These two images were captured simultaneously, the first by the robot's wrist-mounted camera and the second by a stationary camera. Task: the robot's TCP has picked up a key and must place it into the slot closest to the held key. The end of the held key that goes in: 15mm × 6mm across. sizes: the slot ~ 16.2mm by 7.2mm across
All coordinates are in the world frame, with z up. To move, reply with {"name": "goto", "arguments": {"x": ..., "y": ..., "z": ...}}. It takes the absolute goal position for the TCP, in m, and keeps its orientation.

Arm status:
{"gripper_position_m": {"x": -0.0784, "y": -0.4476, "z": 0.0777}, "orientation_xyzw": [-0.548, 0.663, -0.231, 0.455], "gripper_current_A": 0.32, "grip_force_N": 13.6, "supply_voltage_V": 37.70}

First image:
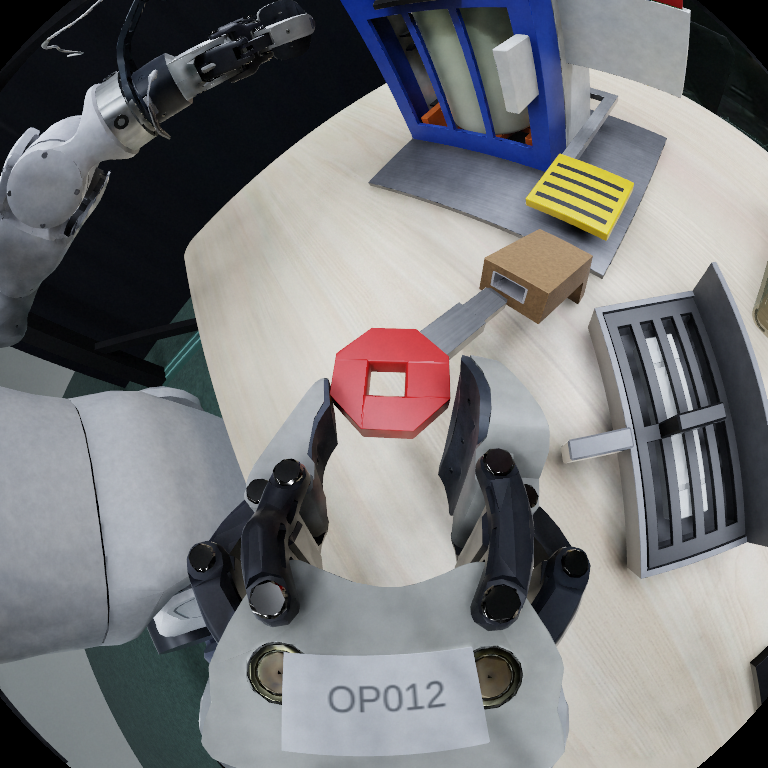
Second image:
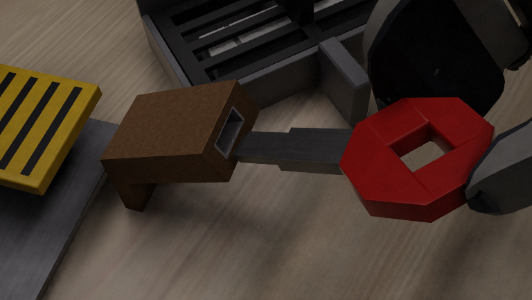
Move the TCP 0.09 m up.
{"name": "goto", "arguments": {"x": -0.0784, "y": -0.4476, "z": 0.1677}}
